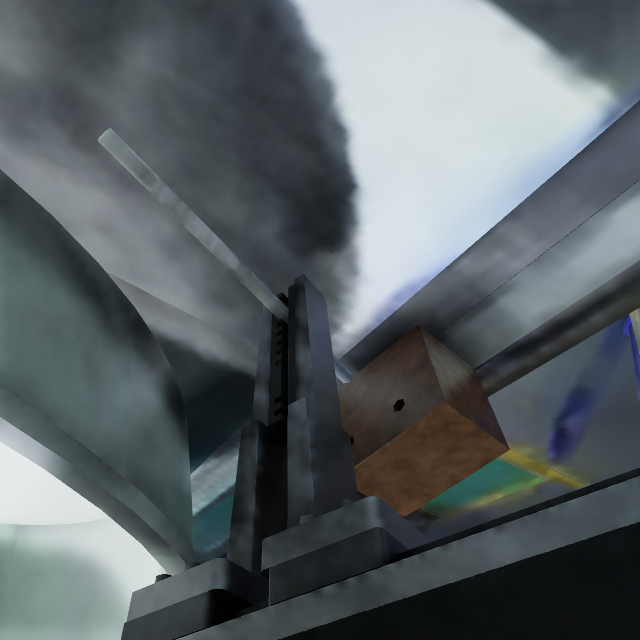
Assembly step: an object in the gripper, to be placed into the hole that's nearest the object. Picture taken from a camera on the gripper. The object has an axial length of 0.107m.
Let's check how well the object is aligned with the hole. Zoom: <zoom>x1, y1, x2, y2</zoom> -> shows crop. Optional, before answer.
<zoom>320, 340, 420, 440</zoom>
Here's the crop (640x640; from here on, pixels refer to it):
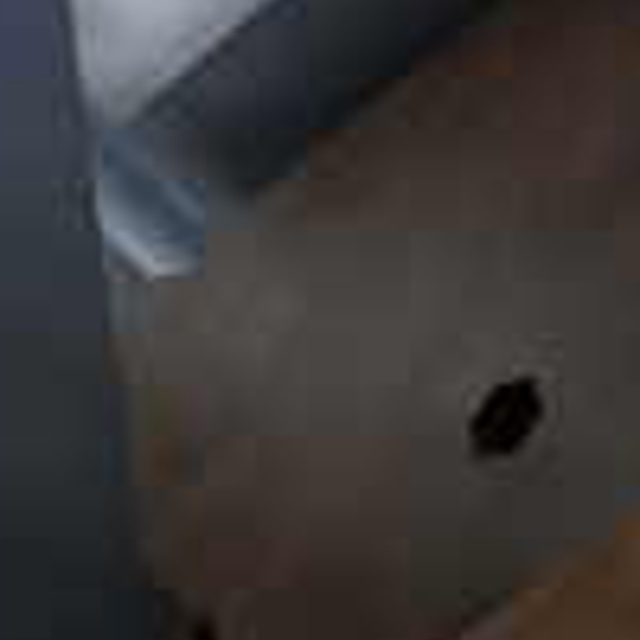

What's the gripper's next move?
Tilt the object's rear end 8 degrees toward the bottom of the picture and 7 degrees to the far side, pivoting on its leading end. Shift the object 2.2 mm toward the top of the picture and 3.3 mm to the near side. Then push it straight in.

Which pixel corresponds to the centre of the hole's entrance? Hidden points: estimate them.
(505, 418)

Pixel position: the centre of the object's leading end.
(178, 245)

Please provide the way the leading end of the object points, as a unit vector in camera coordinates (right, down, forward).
[0.57, 0.60, 0.56]

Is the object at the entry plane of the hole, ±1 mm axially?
No

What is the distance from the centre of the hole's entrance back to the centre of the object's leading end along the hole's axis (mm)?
22.0

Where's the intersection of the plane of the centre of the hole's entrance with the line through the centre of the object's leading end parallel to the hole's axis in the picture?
(452, 430)

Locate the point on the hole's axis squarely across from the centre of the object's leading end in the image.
(229, 229)
